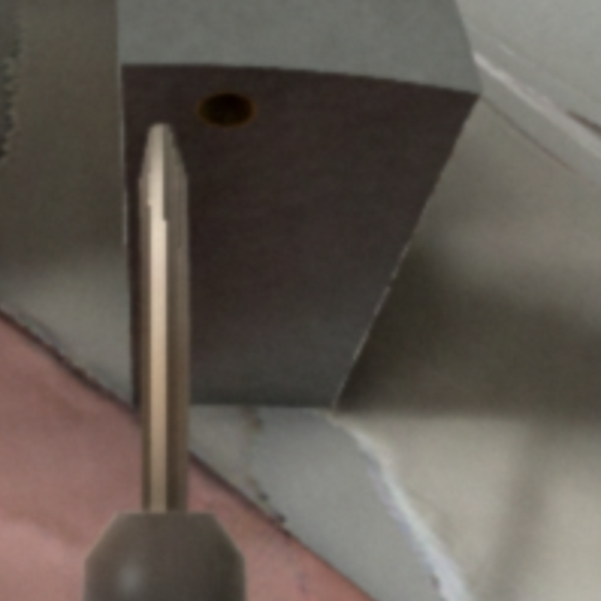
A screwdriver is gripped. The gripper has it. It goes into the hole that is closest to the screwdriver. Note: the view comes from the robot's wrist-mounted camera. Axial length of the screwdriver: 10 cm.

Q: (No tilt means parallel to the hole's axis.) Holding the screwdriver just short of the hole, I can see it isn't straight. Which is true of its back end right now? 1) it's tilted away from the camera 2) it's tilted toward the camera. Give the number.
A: 1

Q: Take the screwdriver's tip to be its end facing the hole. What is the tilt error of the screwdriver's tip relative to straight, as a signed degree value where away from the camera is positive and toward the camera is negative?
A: -20.0°

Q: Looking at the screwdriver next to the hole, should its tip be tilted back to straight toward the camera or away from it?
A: Its tip should be tilted back away from the camera.

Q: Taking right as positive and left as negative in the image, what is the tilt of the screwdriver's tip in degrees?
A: 2.2°

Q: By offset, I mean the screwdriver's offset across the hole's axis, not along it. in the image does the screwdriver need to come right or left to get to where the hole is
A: right

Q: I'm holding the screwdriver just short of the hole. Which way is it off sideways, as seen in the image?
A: Left.

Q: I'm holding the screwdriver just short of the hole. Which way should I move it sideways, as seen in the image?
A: Right.
